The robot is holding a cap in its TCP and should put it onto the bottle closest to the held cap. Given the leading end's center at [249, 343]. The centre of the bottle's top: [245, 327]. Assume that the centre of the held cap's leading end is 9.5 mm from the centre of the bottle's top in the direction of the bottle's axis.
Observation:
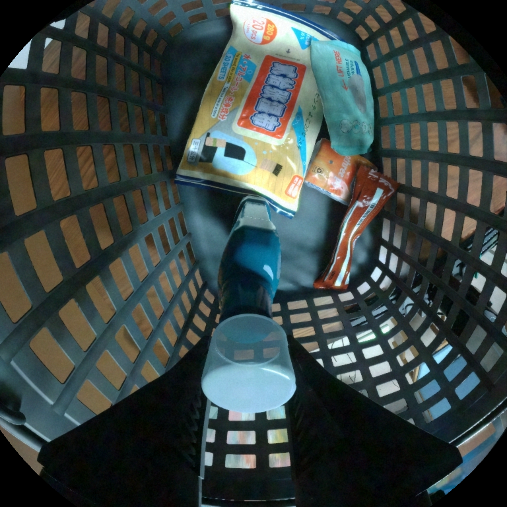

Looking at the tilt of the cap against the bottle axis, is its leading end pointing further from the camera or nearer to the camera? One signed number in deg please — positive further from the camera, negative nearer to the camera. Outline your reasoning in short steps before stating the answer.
Leading end at [249, 343]
20 mm back along its center line: [248, 378]
If it were straight, that would be at [248, 381]
The difference has a component of 3.0 px nearer to the camera
At about 1.32 px/mm, that's 3.0 / 1.32 = 2.3 mm
Its tail end leans asin(2.3 / 20) = 7° that way, so its leading end points further from the camera
Answer: 7
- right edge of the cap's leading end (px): [286, 343]
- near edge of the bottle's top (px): [246, 306]
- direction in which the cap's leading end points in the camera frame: [0.00, -0.32, 0.95]
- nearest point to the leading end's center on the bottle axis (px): [245, 342]
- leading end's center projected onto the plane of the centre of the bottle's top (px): [249, 328]
